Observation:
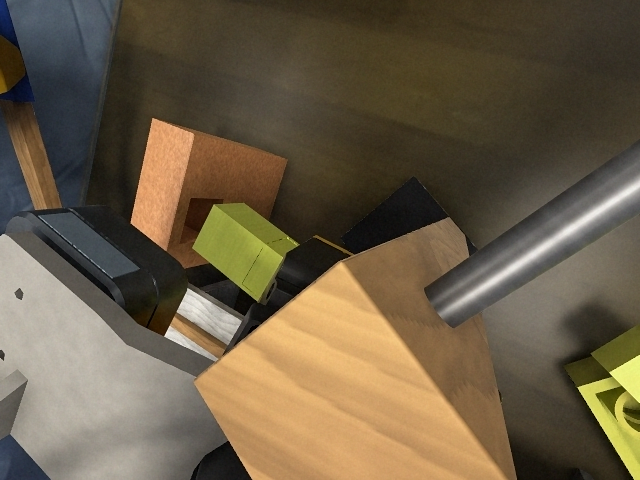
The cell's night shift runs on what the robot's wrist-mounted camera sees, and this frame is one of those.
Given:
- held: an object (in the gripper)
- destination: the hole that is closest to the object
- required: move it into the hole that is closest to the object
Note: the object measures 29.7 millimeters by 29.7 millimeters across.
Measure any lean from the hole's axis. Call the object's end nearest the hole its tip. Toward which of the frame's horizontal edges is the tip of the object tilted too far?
Toward the top edge
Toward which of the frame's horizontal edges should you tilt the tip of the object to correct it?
Toward the bottom edge
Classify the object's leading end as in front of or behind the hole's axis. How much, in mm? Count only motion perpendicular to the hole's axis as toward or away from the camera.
18 mm in front
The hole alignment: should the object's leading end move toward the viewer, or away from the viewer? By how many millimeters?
18 mm away
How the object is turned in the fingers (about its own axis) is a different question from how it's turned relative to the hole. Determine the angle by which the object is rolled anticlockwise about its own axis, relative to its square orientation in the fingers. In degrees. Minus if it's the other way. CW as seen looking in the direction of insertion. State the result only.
-1
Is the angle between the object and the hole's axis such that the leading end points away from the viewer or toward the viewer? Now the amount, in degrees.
8° toward
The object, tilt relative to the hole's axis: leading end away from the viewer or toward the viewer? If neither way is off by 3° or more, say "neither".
Toward
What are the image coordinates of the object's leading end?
[219, 224]
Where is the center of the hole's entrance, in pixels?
[202, 220]
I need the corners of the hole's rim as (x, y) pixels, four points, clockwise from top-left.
[190, 197], [223, 199], [212, 239], [179, 244]
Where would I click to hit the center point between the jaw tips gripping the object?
[300, 291]
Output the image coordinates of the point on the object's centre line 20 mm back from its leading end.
[243, 243]
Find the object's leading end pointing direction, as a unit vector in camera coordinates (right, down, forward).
[-0.79, -0.58, 0.21]
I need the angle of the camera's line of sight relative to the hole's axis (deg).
52
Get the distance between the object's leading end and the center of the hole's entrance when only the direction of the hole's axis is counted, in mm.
26
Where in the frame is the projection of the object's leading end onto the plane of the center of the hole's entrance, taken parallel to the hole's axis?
[187, 208]
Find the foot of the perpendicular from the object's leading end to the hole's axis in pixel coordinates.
[232, 235]
